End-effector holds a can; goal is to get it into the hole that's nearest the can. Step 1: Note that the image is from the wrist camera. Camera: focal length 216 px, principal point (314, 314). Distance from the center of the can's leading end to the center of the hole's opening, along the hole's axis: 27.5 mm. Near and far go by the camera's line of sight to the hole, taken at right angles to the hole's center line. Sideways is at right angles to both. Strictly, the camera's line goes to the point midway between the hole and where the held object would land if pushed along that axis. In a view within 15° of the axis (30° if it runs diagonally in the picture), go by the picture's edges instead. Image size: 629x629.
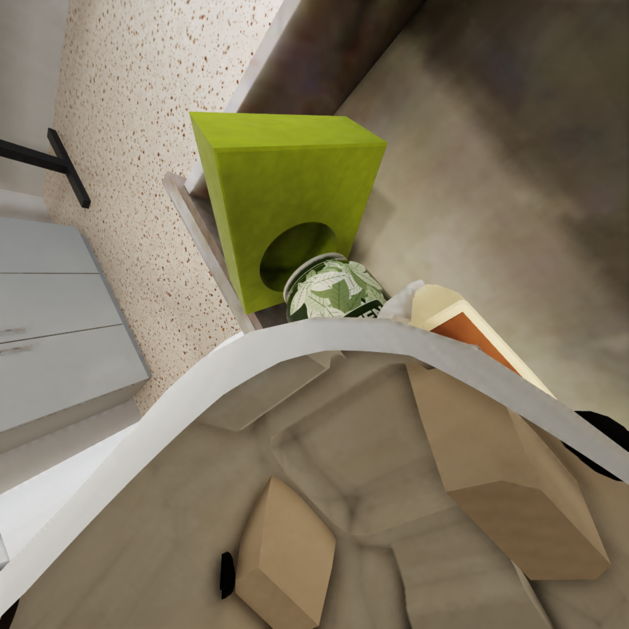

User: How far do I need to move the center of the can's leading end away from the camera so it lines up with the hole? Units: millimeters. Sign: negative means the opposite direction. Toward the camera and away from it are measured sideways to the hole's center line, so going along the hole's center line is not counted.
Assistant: 4
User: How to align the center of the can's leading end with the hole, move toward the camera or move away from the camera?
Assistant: away
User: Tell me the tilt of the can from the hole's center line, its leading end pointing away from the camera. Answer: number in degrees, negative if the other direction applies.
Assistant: -1.3
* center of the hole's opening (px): (300, 261)
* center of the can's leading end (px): (316, 281)
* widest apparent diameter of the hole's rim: 87 px
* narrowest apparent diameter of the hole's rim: 58 px
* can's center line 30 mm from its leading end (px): (337, 312)
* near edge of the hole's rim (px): (280, 233)
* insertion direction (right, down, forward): [-0.49, -0.75, 0.44]
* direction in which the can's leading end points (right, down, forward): [-0.49, -0.76, 0.42]
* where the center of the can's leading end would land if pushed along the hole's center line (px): (299, 258)
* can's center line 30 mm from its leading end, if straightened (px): (337, 312)
